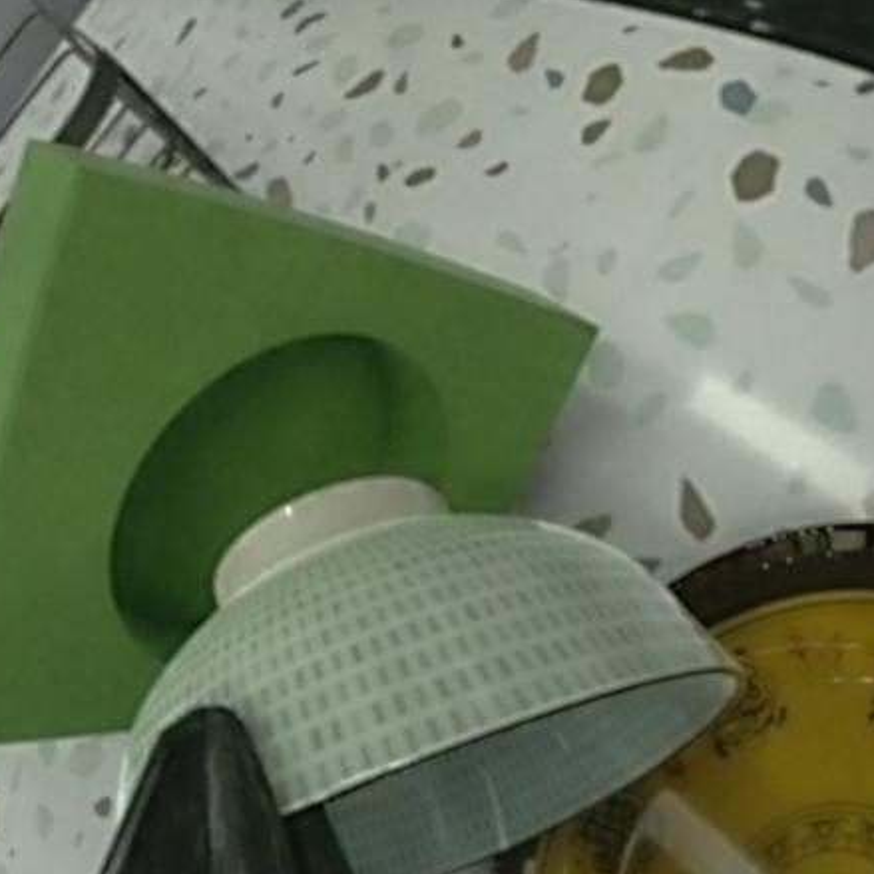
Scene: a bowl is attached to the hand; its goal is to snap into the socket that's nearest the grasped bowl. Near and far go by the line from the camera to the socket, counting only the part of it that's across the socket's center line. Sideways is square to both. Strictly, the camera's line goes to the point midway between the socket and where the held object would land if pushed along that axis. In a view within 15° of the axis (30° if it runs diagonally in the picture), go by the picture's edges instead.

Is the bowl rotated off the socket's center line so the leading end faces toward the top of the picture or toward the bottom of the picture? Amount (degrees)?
Up, 21°
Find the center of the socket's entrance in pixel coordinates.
(293, 518)
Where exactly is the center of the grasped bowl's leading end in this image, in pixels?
(332, 552)
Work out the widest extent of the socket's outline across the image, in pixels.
397 px
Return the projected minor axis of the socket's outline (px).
272 px
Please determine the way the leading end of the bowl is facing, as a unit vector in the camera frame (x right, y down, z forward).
[-0.31, -0.82, 0.48]
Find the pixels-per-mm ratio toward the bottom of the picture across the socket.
4.9
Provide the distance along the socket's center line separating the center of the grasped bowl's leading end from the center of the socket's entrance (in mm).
13.6 mm
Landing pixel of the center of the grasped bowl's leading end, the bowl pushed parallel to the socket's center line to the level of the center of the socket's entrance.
(294, 516)
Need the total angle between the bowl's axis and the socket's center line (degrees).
22°
